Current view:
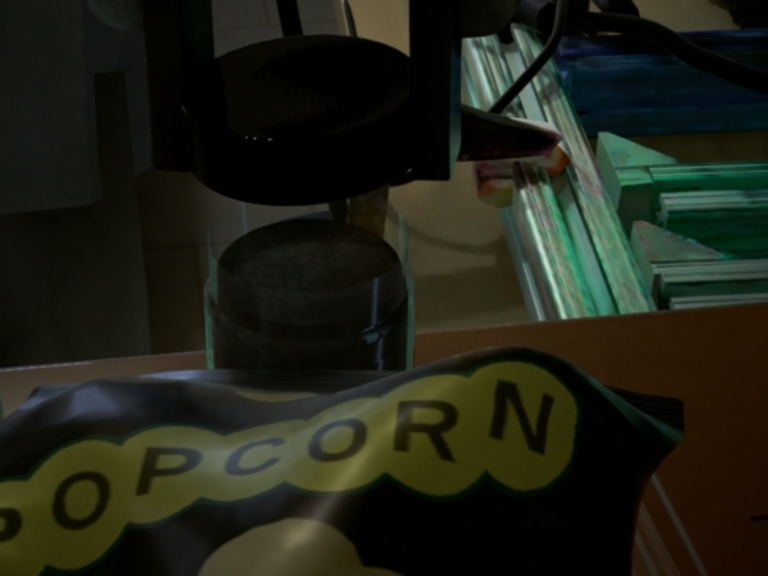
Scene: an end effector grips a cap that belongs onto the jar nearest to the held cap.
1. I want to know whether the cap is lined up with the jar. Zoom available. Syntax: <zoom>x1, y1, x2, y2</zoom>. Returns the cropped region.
<zoom>120, 0, 560, 440</zoom>
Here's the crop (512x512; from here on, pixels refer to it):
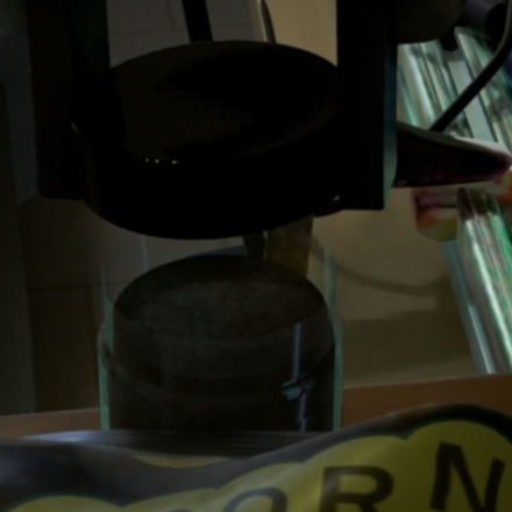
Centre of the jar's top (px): x=220, y=313
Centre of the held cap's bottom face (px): x=218, y=170
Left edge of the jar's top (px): x=110, y=315
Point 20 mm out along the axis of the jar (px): x=218, y=213
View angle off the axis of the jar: 54.9°
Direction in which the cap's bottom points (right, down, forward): [0.07, 0.84, 0.54]
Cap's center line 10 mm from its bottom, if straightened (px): x=216, y=116
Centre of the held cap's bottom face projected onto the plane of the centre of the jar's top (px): x=220, y=315
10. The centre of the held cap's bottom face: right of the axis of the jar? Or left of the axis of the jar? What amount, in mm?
0.1 mm right
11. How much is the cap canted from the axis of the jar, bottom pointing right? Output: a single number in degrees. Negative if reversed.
4.5
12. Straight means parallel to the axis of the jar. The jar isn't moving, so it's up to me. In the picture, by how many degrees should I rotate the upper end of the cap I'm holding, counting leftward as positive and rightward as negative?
-4.5°
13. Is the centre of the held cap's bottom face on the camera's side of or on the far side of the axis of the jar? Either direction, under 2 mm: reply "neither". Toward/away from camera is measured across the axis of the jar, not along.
neither
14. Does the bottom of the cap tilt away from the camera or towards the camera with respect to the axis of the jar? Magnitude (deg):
2.9° towards
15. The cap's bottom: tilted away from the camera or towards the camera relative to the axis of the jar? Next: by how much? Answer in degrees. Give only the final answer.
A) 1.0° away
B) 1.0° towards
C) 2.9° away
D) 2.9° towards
D
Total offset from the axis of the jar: 0.5 mm
